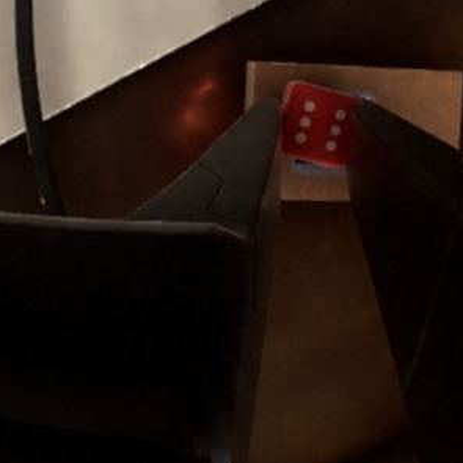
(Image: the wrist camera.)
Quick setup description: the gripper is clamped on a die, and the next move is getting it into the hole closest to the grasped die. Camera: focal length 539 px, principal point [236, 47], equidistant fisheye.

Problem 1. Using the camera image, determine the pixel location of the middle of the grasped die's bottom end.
[309, 120]
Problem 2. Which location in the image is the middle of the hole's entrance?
[333, 133]
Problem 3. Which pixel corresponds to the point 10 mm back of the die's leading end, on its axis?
[317, 124]
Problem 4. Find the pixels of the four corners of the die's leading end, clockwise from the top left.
[287, 79], [350, 97], [331, 160], [268, 143]
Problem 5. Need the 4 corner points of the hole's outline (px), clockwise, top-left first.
[298, 93], [372, 96], [367, 171], [293, 170]
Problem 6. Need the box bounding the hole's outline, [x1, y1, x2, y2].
[293, 93, 372, 171]
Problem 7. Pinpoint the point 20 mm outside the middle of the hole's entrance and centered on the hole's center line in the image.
[359, 147]
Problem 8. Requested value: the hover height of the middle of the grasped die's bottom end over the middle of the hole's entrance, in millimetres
1.3
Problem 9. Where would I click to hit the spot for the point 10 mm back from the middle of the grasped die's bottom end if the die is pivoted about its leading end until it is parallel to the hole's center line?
[319, 125]
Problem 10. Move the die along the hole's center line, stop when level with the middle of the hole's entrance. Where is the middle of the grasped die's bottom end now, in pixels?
[308, 119]
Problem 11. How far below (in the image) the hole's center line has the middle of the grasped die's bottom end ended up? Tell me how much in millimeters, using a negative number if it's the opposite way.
-3.1
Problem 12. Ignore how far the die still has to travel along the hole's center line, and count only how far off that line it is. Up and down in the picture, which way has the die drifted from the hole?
Up
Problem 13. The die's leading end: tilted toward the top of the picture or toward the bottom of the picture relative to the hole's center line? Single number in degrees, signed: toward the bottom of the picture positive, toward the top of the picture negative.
1
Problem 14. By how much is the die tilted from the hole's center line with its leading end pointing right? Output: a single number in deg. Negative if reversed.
3
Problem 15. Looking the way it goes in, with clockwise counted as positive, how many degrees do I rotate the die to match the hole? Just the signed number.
-13
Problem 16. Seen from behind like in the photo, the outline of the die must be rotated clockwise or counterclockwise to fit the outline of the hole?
counterclockwise
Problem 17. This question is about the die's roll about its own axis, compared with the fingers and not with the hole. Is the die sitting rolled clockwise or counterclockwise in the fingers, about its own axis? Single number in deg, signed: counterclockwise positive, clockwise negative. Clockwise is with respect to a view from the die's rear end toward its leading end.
-17
